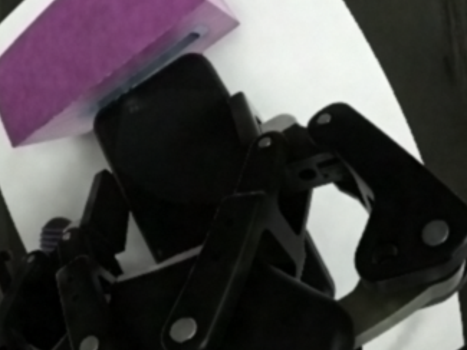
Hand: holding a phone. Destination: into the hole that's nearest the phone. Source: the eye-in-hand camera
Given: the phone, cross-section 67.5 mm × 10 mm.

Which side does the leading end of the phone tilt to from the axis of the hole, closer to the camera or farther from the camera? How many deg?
6° farther
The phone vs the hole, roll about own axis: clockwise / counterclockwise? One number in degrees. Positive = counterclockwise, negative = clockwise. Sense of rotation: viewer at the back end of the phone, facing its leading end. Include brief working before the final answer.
Across its leading end, its midline runs from (98, 113) to (191, 51)
Matched to the hole, that would run from (102, 113) to (189, 50)
So it's rolled about 7° clockwise
Answer: -7
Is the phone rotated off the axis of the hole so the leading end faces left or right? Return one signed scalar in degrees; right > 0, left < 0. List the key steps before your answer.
Leading end at (143, 84)
50 mm back along its center line: (191, 176)
If it were straight, that would be at (194, 173)
The difference has a component of 4.3 px left
At about 2.19 px/mm, that's 4.3 / 2.19 = 2.0 mm
Its back end leans asin(2.0 / 50) = 2° that way, so its leading end points right
Answer: +2
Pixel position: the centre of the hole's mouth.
(139, 76)
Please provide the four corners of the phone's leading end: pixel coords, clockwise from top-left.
(93, 112), (188, 49), (194, 54), (103, 114)
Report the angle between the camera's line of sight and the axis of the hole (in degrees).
75
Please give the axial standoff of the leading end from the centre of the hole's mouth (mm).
3.9
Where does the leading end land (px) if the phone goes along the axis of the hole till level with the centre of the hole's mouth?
(139, 77)
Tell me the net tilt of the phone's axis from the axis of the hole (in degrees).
7
